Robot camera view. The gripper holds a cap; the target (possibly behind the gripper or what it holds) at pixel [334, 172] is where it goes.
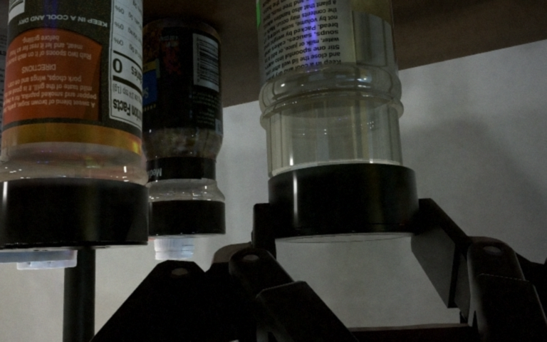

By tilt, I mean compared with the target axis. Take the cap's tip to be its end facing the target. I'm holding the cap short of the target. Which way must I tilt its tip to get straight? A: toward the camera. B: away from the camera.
A
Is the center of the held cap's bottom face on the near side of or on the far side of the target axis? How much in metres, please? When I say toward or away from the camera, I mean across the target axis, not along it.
Can't tell exactly from this view: probably between 0.0050 m to the near side and 0.0050 m to the far side. I'd look again from closer, or from another side.
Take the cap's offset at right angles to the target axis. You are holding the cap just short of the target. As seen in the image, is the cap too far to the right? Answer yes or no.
Yes
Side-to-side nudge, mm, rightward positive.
-1.9 mm
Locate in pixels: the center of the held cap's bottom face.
(340, 179)
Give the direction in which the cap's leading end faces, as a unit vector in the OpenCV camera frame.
[-0.03, -0.98, 0.21]
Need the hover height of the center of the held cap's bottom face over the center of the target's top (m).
0.0030 m
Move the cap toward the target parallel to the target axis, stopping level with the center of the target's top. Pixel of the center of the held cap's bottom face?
(339, 171)
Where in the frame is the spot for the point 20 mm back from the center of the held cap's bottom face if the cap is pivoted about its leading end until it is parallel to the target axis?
(344, 232)
